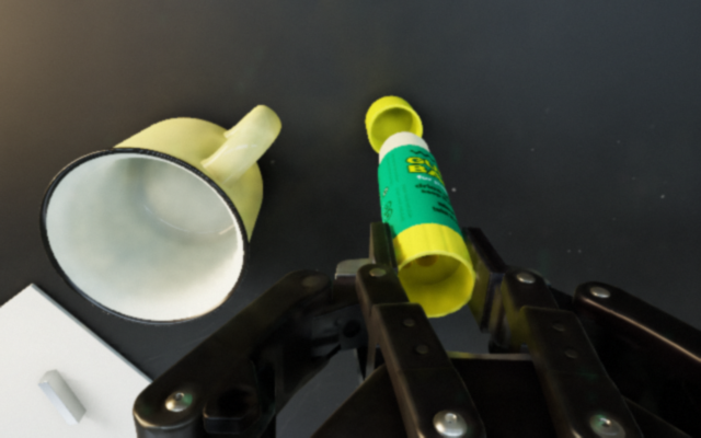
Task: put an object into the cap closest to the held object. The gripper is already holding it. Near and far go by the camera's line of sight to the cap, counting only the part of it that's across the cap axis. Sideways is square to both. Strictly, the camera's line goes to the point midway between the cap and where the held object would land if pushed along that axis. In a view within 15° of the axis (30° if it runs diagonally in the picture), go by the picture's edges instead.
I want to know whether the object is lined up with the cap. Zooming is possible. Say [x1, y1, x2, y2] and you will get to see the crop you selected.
[300, 60, 520, 280]
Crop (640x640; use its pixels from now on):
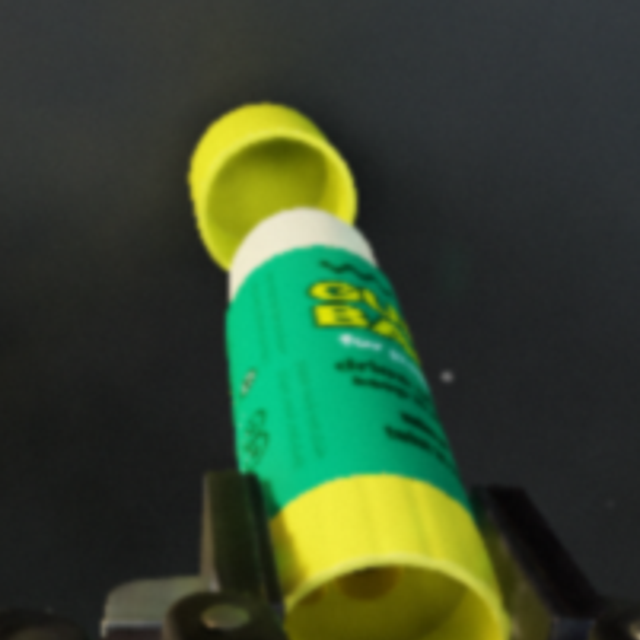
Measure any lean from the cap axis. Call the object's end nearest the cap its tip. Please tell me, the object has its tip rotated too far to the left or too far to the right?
Too far to the right.
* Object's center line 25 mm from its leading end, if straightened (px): (319, 312)
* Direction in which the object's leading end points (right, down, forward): [0.01, -0.53, 0.85]
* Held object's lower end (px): (299, 269)
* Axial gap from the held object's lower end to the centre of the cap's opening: 11.8 mm
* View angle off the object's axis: 24.6°
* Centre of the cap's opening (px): (276, 209)
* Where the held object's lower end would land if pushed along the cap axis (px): (291, 251)
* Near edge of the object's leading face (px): (273, 213)
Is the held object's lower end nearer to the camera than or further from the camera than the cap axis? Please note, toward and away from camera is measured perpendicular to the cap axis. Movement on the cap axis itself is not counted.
Further
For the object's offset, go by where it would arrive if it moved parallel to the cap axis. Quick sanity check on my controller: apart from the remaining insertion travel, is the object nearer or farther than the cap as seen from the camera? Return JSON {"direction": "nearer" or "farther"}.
{"direction": "farther"}
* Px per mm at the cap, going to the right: 5.3
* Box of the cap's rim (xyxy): [205, 136, 347, 278]
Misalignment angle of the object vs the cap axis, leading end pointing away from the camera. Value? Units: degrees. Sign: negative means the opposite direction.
-5.2
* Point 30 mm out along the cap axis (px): (297, 253)
